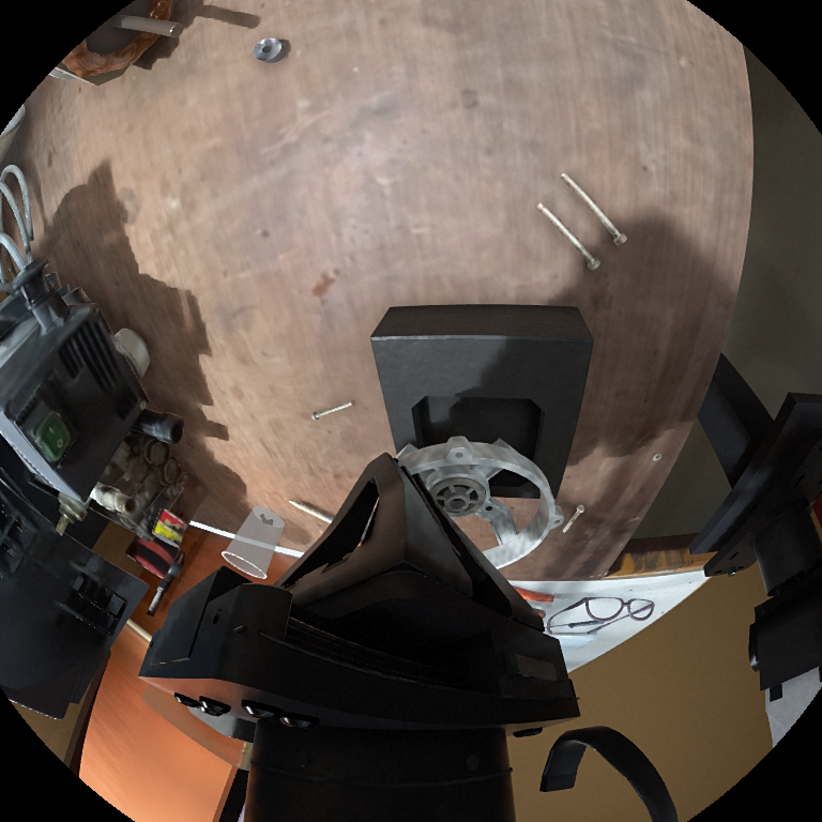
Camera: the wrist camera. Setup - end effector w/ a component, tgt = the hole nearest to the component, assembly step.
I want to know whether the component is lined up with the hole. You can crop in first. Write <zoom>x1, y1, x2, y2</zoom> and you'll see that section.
<zoom>350, 320, 620, 590</zoom>
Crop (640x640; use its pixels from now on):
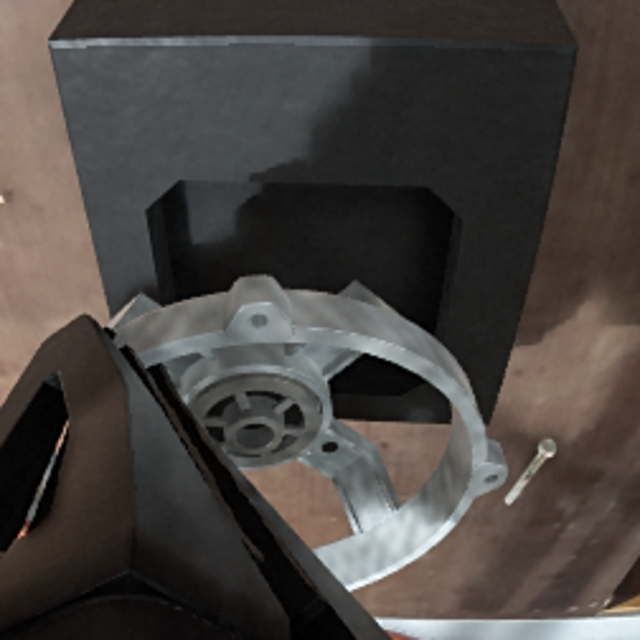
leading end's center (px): (250, 391)
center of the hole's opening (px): (303, 300)
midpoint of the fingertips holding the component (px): (96, 358)
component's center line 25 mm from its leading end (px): (257, 483)
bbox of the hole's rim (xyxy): [139, 179, 468, 397]
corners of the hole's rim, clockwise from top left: (139, 179), (468, 188), (431, 397), (174, 383)
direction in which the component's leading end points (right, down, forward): [0.04, -0.56, 0.83]
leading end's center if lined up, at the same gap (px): (294, 384)
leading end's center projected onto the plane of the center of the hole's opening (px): (263, 308)
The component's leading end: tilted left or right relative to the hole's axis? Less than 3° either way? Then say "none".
left
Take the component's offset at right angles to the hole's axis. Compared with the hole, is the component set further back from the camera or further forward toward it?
Further back
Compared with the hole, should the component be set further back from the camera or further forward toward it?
Further forward
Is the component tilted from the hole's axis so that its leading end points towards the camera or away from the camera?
away
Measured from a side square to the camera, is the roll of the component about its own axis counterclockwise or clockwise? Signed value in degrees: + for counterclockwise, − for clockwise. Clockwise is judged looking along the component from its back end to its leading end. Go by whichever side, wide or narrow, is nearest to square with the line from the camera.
-3
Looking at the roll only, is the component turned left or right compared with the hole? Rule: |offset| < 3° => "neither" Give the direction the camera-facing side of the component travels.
neither
